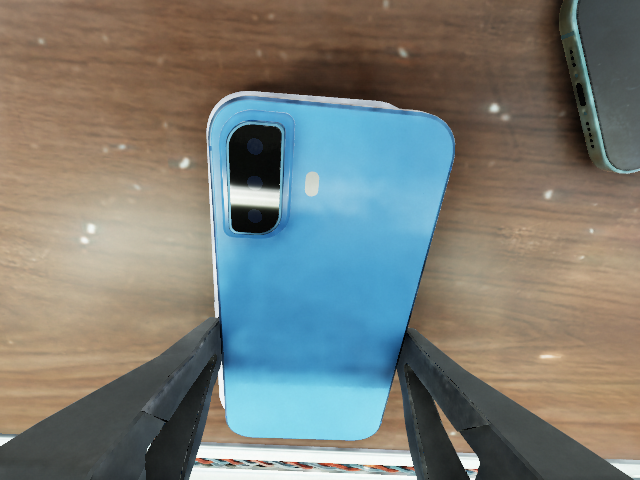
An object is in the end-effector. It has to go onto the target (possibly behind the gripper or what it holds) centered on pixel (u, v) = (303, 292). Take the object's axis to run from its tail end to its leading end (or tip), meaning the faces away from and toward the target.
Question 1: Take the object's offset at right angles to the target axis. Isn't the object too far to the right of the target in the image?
Yes
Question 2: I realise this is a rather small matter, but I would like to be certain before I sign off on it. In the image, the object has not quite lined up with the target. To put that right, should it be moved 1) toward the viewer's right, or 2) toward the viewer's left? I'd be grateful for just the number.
2
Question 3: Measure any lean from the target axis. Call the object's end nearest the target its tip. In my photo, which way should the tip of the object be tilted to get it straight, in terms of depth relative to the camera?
Away from the camera
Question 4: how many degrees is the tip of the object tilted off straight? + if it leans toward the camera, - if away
+6°
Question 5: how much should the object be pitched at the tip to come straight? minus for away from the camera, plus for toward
-6°
